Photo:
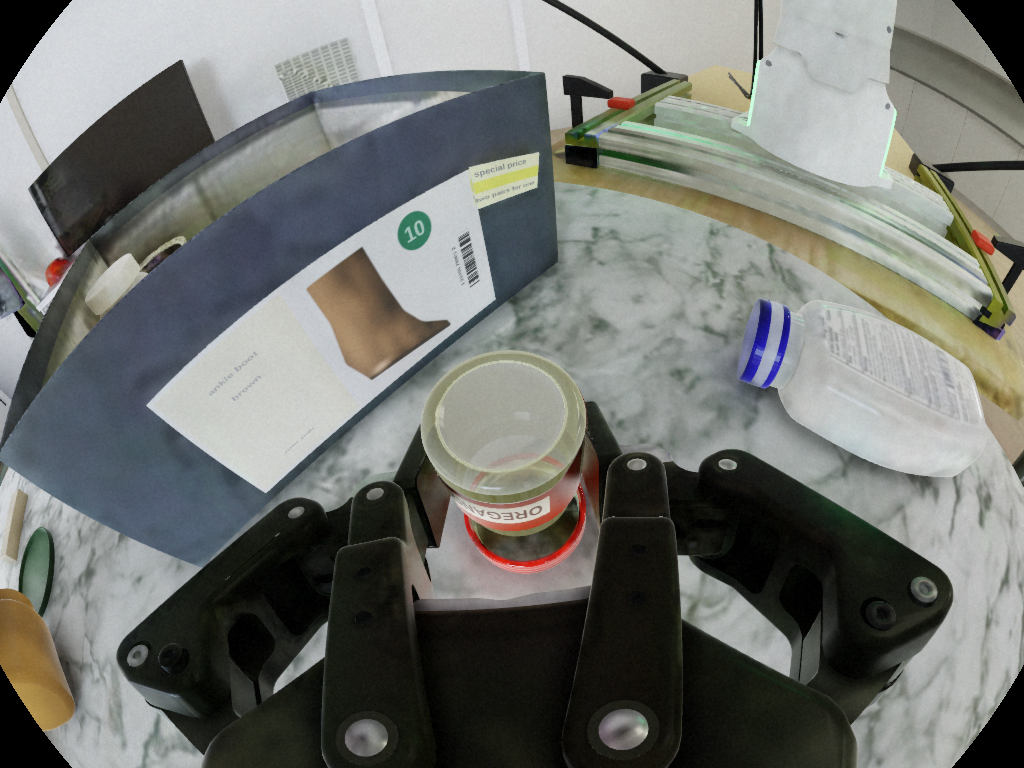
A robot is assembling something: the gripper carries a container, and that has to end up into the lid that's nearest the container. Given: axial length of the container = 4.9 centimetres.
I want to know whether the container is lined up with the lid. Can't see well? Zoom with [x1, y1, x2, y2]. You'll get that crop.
[390, 350, 680, 640]
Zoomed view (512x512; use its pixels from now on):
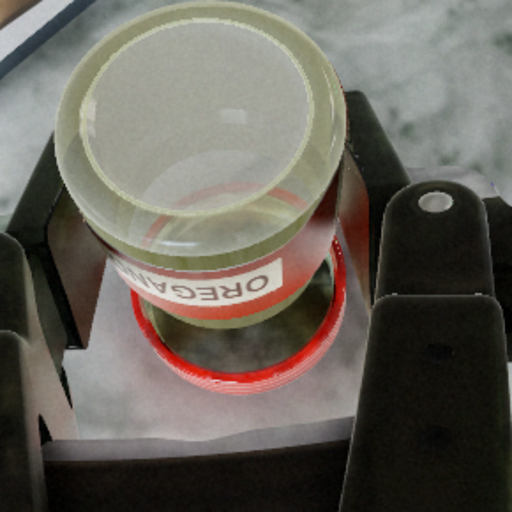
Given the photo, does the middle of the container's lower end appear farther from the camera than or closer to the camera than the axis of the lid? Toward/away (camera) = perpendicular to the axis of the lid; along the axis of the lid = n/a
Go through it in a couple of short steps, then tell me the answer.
Leading end at (224,234), lid at (236,276)
Gap along the axis ≈ 1.0 mm
Pushed straight in, it lands at (225,236)
Its miss has a component of 41.4 px farther from the camera
Scale that way ≈ 4.54 px/mm
Offset = 41.4 / 4.54 = 9.1 mm
=> Farther
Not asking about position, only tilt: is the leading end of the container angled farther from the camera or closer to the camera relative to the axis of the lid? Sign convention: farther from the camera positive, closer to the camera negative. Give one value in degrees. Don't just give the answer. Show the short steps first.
Leading end at (224,234)
30 mm back along its center line: (208,166)
If it were straight, that would be at (204,166)
The difference has a component of 1.2 px closer to the camera
At about 5.2 px/mm, that's 1.2 / 5.2 = 0.2 mm
Its back end leans asin(0.2 / 30) = 0° that way
=> 0
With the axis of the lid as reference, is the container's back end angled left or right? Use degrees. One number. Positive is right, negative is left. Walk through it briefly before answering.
Leading end at (224,234)
30 mm back along its center line: (208,166)
If it were straight, that would be at (204,166)
The difference has a component of 3.6 px right
At about 5.97 px/mm, that's 3.6 / 5.97 = 0.6 mm
Its back end leans asin(0.6 / 30) = 1° that way, so its leading end points left
=> 1
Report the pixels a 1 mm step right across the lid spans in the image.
5.0
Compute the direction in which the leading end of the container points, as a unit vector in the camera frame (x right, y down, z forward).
[0.10, 0.59, 0.80]
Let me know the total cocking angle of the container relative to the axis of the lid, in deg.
1
